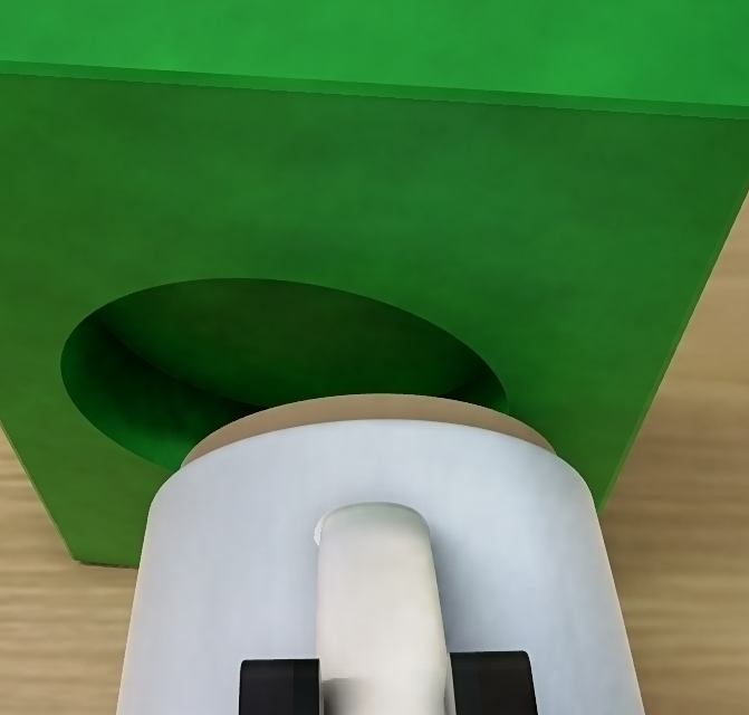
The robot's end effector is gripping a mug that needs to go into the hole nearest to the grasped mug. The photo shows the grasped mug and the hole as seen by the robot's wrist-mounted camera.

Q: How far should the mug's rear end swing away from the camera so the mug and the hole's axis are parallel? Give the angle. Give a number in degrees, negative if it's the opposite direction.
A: 1
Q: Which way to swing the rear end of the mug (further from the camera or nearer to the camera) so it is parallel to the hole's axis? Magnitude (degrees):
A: 1° further
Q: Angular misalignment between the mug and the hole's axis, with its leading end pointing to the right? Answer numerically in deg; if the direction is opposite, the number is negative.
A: -7
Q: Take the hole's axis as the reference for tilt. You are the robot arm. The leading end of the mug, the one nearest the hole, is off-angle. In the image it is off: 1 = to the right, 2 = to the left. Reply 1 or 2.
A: 2
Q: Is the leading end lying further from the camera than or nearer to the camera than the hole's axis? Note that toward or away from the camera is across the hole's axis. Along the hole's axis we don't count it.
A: Further
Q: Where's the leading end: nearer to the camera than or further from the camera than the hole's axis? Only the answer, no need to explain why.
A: Further
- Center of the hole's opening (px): [283, 406]
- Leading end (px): [367, 484]
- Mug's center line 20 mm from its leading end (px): [372, 588]
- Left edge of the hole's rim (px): [62, 380]
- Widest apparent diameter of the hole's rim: 452 px
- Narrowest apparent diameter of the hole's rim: 215 px
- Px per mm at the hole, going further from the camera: 2.5
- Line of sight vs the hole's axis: 62°
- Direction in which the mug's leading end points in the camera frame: [-0.01, -0.86, 0.51]
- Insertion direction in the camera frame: [0.11, -0.85, 0.51]
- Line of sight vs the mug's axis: 65°
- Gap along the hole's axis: 11.6 mm
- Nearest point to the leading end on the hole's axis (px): [275, 462]
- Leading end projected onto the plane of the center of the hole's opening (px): [373, 429]
